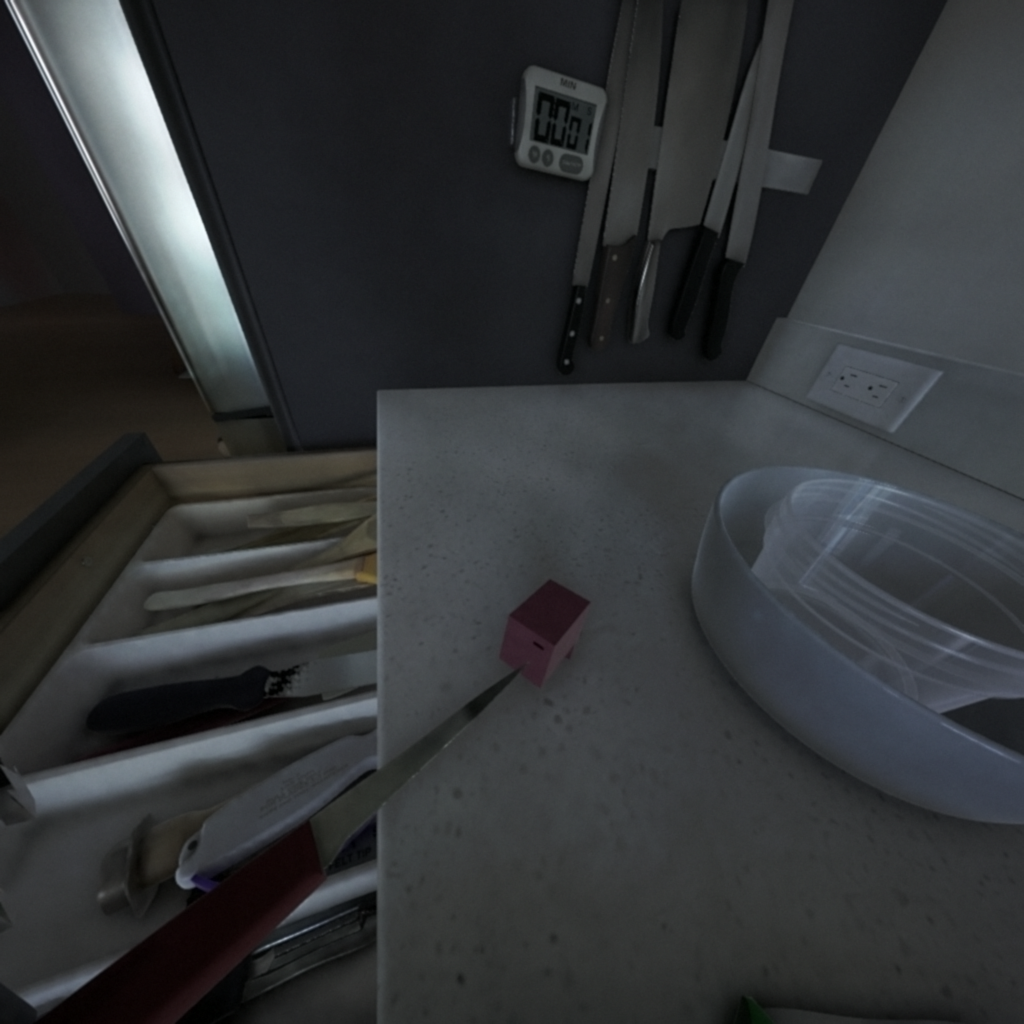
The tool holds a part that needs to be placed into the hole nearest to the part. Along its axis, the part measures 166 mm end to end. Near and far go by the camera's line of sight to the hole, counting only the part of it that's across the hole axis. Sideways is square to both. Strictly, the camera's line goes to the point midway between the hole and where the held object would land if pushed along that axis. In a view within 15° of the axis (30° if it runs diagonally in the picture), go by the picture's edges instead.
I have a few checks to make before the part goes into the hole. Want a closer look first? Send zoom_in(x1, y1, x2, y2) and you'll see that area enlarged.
zoom_in(460, 630, 560, 730)
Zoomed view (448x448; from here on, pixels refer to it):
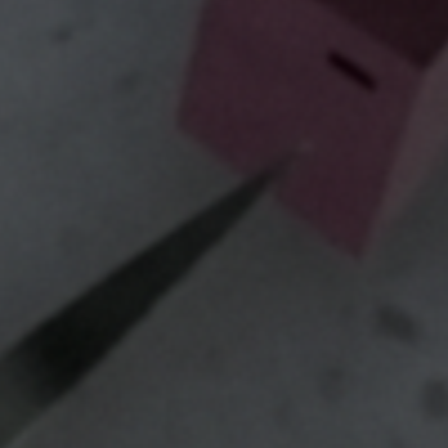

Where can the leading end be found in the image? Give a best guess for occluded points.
[314, 139]

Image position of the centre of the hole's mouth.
[351, 69]

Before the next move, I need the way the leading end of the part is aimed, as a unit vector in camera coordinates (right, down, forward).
[0.73, -0.32, 0.61]

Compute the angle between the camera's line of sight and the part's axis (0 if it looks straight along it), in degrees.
62 deg

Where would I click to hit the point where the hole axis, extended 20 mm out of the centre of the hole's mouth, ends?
[222, 215]

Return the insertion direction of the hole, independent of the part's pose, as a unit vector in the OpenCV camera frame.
[0.57, -0.27, 0.78]

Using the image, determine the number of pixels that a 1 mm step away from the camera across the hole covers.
7.7

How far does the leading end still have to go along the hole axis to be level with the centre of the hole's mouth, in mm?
5.3 mm

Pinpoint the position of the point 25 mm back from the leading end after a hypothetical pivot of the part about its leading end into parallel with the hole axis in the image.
[138, 343]

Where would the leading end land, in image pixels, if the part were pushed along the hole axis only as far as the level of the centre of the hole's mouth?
[344, 103]

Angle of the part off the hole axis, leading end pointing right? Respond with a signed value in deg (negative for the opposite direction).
8

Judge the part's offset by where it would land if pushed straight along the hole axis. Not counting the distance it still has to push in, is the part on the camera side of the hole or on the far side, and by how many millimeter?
On the far side, 3.8 mm.

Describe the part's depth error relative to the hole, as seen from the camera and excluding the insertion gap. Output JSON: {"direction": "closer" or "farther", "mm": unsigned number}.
{"direction": "farther", "mm": 3.8}

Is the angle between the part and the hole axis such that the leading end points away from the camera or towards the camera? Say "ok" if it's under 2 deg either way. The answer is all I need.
towards

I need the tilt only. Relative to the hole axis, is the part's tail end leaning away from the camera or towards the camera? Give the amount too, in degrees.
away, 11 deg
